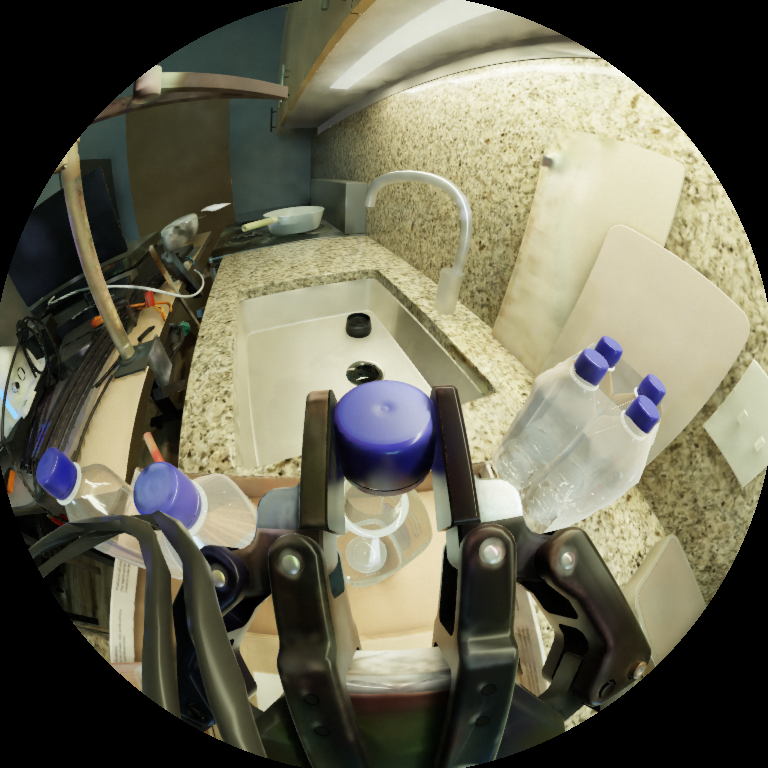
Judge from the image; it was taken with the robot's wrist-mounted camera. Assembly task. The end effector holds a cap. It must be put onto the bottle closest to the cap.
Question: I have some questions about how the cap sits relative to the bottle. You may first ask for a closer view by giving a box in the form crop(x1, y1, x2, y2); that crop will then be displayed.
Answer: crop(270, 350, 450, 530)
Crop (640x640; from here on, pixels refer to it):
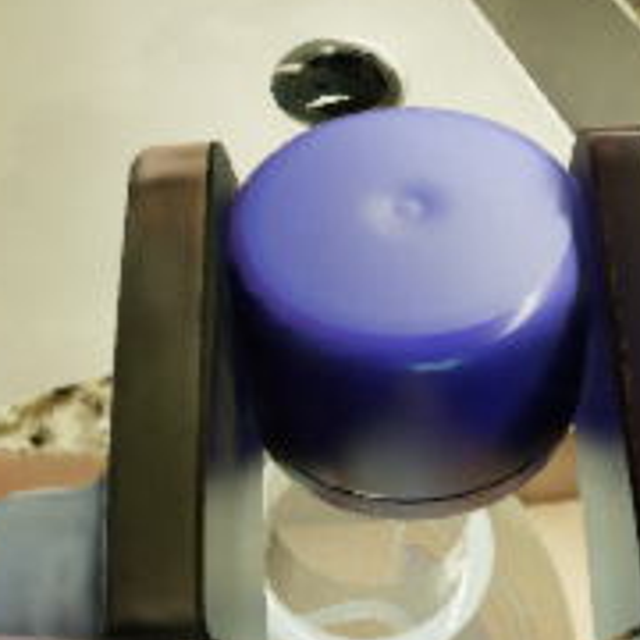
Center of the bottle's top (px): [370, 488]
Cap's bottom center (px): [412, 384]
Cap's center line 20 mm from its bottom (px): [407, 224]
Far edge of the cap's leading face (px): [428, 266]
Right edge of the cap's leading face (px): [577, 392]
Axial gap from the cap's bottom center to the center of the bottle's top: 24.3 mm
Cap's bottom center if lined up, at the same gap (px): [381, 382]
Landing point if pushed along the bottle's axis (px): [395, 489]
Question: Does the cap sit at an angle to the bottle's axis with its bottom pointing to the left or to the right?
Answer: Right
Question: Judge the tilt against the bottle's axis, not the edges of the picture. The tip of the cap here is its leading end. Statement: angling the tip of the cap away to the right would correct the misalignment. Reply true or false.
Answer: false
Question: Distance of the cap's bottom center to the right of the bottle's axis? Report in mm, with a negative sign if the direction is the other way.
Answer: 2.8
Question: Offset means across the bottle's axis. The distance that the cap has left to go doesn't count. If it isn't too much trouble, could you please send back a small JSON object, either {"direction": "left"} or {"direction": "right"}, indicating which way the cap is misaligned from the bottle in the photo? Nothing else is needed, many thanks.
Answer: {"direction": "right"}
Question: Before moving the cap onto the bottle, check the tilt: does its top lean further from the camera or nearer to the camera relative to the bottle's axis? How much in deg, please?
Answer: Further, 7 degrees
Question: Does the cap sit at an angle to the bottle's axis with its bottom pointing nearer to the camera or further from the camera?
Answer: Nearer
